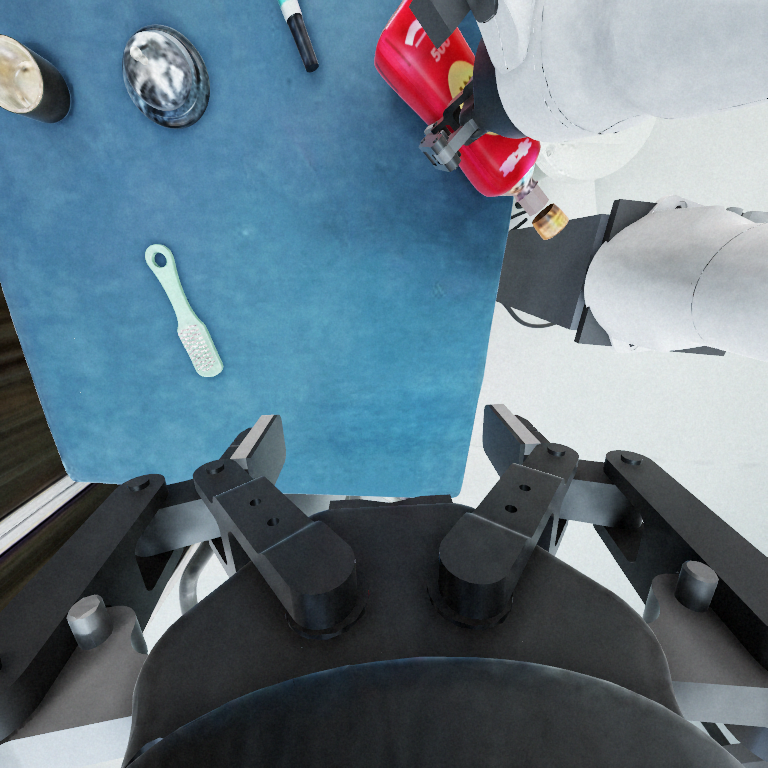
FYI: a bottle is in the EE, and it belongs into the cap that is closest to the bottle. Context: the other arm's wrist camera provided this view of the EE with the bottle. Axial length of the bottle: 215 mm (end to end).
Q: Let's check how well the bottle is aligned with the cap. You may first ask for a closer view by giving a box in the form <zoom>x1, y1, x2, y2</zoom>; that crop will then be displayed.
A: <zoom>490, 140, 590, 240</zoom>
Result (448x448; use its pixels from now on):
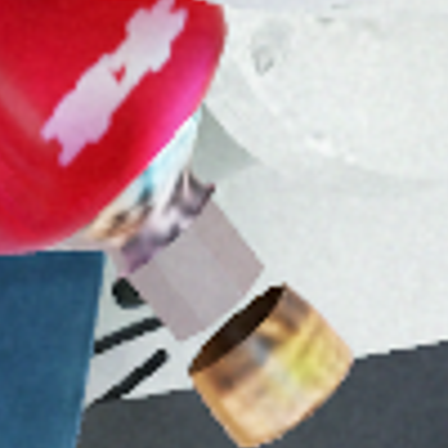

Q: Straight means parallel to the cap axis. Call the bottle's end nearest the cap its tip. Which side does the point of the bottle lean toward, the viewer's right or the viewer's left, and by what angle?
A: The viewer's left, 2°

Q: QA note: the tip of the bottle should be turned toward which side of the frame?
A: Right

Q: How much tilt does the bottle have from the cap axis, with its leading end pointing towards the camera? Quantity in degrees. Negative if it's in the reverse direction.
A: -4

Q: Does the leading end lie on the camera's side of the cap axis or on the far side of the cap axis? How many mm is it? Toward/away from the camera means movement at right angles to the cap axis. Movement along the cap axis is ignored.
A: Hard to tell from this view: somewhere between 17.0 mm to the camera's side and 2.0 mm to the far side. I'd look again from closer, or from another side.

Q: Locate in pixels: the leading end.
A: (218, 301)

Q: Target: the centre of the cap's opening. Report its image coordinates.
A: (236, 329)

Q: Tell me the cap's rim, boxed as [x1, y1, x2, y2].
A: [189, 285, 285, 372]

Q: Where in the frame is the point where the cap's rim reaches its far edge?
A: (228, 320)

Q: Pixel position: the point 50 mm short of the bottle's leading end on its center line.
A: (91, 138)

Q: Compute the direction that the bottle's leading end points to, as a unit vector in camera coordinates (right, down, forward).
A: [0.73, 0.60, 0.32]

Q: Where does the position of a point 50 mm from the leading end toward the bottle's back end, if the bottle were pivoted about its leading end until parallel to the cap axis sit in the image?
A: (84, 141)

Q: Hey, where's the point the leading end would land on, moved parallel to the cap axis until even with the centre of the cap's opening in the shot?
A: (241, 328)
